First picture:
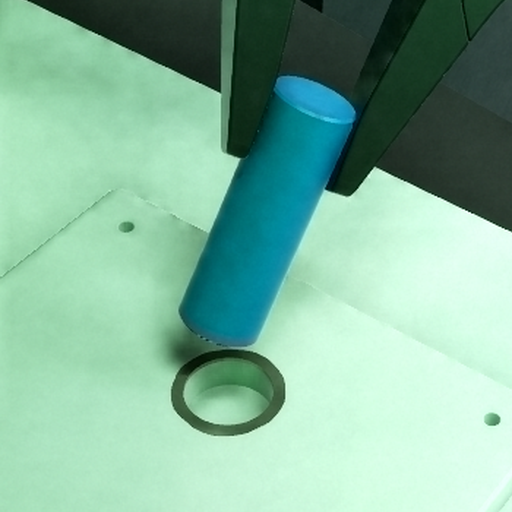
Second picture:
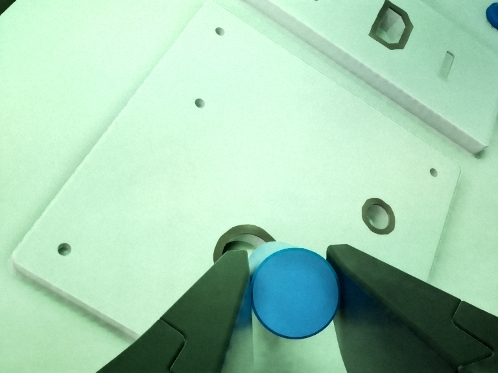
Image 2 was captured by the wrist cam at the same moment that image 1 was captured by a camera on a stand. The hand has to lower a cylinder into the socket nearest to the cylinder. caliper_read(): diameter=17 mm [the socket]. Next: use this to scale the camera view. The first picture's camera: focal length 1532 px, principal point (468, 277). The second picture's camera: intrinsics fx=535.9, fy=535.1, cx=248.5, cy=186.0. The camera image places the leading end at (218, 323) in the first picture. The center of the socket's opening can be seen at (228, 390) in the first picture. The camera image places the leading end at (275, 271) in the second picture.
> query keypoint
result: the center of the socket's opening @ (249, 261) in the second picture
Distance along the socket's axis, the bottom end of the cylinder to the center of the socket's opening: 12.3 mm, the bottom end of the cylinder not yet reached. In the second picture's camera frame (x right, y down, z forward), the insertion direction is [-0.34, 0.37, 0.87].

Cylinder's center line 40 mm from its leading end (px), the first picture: (296, 143)
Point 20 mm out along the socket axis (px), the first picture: (227, 318)
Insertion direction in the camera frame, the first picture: [-0.09, 0.71, 0.70]
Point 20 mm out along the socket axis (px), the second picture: (276, 242)
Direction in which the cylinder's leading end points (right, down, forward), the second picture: [-0.02, 0.08, 1.00]
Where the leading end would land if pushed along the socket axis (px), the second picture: (259, 281)
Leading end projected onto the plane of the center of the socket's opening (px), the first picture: (219, 367)
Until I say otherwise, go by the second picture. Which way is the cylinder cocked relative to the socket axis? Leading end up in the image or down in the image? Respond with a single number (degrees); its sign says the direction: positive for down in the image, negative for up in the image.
-18
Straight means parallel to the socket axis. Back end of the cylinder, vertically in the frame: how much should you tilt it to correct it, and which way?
18°, up
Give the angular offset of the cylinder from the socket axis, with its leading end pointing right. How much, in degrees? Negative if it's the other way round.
18
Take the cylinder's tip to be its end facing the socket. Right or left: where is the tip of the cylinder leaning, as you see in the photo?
right
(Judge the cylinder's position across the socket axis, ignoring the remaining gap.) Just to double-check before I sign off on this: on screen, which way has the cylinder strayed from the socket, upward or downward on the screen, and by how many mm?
Downward, 5.5 mm
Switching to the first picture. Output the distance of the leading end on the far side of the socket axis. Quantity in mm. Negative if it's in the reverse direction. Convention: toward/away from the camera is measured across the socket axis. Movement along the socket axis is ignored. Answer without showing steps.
6.0
